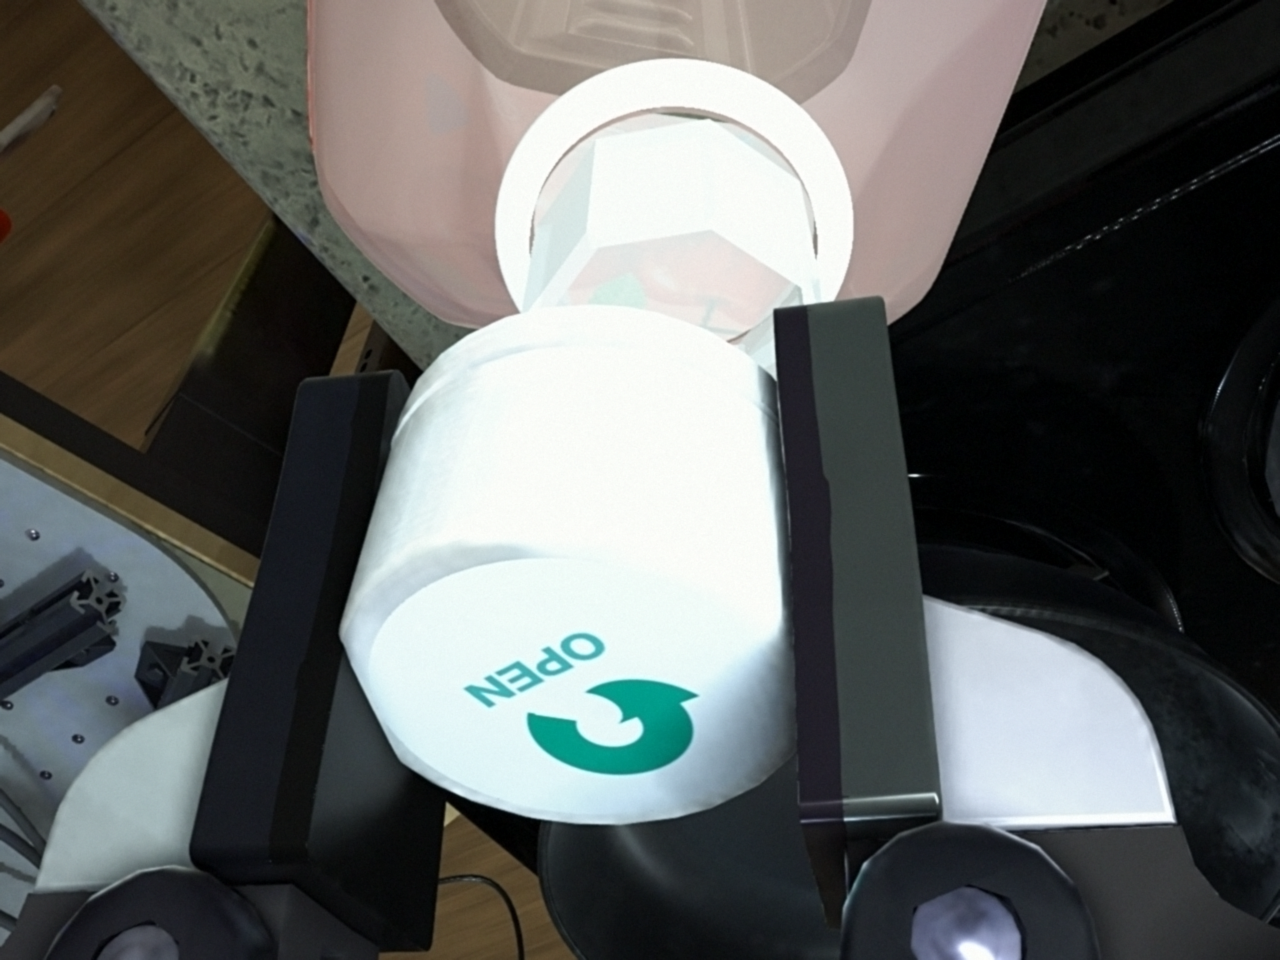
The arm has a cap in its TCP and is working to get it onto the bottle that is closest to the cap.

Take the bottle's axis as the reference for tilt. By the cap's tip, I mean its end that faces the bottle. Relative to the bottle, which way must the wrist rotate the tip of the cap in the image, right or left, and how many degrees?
Left, 1.6 degrees
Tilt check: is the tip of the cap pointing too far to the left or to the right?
right
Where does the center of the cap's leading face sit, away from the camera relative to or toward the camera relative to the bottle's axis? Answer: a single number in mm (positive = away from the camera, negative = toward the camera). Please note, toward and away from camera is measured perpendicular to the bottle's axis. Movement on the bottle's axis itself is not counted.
4.8
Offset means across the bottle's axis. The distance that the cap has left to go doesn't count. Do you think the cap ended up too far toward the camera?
No
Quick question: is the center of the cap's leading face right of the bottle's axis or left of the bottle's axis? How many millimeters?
5.3 mm left
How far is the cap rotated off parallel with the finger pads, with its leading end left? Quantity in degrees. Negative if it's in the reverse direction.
0.4
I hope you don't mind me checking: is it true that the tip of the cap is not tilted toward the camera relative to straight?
No
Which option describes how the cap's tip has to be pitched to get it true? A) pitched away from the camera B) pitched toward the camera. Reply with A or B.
A
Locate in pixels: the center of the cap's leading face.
[605, 472]
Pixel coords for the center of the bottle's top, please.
[677, 354]
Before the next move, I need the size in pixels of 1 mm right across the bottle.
12.6
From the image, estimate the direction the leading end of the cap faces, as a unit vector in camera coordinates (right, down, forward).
[0.05, -0.67, 0.74]
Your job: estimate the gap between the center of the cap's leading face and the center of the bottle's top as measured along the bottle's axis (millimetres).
9.4
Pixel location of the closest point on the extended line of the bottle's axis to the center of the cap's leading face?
[677, 423]
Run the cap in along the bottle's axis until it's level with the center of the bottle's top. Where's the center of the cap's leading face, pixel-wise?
[609, 402]
